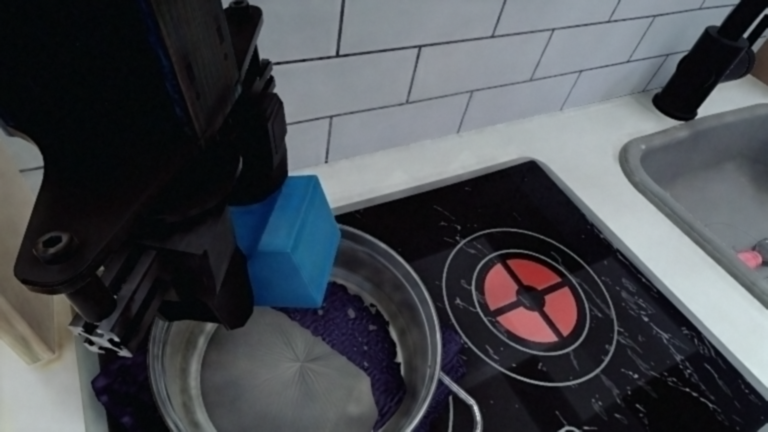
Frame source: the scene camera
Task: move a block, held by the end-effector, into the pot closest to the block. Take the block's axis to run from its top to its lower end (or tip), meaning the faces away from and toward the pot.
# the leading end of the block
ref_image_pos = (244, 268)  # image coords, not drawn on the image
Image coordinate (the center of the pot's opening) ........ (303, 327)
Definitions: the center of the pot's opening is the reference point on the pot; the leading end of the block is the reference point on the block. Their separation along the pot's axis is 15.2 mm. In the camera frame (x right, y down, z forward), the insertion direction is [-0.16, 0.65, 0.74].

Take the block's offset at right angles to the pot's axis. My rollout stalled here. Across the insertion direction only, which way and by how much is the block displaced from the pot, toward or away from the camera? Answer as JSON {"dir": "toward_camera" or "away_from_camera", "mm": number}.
{"dir": "away_from_camera", "mm": 14.8}
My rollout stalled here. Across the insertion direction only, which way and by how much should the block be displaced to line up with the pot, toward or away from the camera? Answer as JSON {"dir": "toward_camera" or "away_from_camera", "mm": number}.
{"dir": "toward_camera", "mm": 14.8}
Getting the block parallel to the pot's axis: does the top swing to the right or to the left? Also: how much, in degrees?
right, 20.0°
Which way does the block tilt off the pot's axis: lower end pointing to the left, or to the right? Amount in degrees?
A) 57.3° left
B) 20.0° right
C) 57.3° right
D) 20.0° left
B
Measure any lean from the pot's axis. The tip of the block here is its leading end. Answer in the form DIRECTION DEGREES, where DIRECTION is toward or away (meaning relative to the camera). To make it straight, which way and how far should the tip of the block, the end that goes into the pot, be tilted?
away 6.2
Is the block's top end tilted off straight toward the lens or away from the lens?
Away from the lens, 6.2 degrees.
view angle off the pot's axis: 27.5°
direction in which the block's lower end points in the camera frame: [0.20, 0.68, 0.71]
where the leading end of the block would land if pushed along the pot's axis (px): (246, 293)
